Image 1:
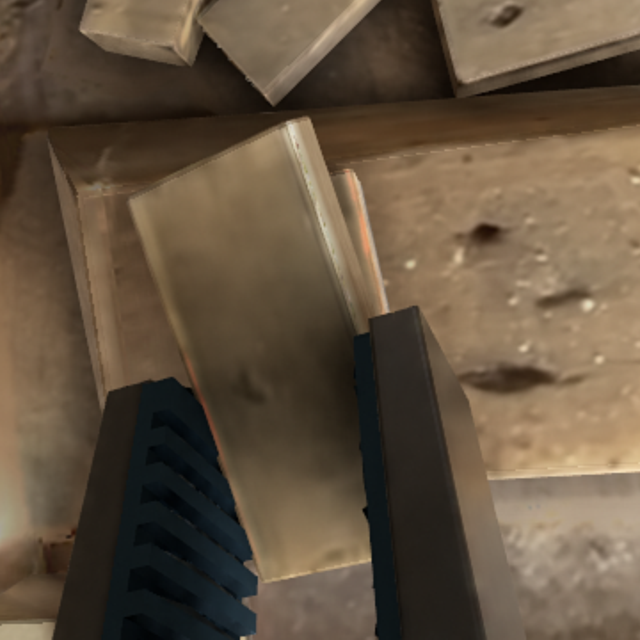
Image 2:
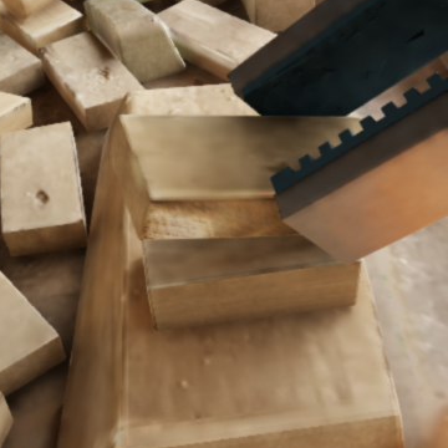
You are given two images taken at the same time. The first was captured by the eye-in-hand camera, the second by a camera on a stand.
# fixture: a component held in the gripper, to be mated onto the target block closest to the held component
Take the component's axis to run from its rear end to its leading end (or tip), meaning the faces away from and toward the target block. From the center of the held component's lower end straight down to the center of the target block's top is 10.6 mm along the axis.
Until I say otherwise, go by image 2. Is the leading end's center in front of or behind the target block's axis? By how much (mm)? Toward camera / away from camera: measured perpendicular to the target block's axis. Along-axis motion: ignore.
behind, 1 mm
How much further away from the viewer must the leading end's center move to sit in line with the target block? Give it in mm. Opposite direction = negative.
-1
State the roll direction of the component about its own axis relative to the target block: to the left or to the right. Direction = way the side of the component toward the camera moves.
right
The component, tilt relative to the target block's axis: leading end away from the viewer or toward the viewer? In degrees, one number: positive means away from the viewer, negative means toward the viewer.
5
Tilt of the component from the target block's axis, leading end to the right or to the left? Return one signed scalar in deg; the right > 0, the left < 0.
-17
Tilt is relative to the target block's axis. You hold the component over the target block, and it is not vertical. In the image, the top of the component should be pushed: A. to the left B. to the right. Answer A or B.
A
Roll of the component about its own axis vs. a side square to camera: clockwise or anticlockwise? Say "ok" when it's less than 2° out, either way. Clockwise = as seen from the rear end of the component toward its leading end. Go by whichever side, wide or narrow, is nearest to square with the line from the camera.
anticlockwise
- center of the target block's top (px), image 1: [304, 322]
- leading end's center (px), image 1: [295, 326]
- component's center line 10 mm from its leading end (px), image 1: [276, 353]
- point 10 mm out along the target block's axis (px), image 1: [292, 323]
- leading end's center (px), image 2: [242, 195]
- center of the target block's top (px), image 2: [241, 232]
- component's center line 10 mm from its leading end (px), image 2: [256, 162]
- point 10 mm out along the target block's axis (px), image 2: [240, 199]
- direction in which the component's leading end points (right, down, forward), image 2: [-0.10, 0.66, 0.75]
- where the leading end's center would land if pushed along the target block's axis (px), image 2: [243, 231]
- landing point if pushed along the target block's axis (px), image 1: [308, 324]
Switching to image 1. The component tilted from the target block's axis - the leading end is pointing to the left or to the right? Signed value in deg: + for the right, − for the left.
4
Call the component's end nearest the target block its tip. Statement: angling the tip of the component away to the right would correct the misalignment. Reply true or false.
false
